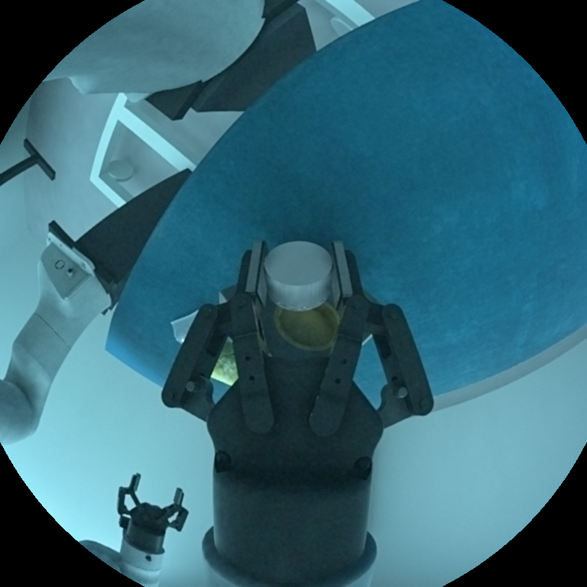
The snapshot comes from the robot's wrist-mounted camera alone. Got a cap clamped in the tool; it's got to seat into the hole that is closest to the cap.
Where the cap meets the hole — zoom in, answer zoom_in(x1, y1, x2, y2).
zoom_in(200, 200, 370, 370)
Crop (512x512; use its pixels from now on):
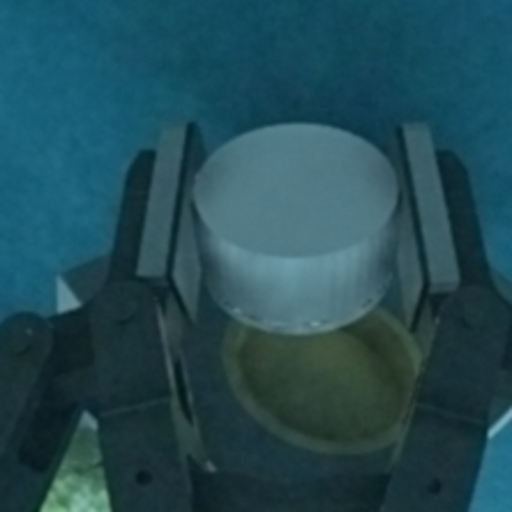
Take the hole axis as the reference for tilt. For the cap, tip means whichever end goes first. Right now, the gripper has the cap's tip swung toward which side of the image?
Right
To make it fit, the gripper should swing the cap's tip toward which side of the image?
Left
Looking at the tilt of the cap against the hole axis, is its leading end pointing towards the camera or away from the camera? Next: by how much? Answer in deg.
Away, 7°
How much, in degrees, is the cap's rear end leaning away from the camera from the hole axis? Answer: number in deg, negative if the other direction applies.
-7
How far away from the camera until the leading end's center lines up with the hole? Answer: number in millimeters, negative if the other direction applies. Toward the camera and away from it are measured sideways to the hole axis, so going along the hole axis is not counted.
5.3
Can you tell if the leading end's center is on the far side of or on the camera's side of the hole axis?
Camera's side
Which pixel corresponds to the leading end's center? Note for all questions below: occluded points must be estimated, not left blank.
[298, 258]
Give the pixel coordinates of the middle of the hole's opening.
[328, 361]
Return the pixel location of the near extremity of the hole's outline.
[303, 434]
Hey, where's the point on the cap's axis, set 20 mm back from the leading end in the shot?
[296, 187]
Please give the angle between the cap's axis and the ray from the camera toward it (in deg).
43°
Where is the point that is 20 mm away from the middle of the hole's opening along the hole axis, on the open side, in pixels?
[350, 309]
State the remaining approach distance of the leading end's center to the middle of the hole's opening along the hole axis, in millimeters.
34.1 mm
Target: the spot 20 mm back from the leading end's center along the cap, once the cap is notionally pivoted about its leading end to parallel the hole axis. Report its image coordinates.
[321, 185]
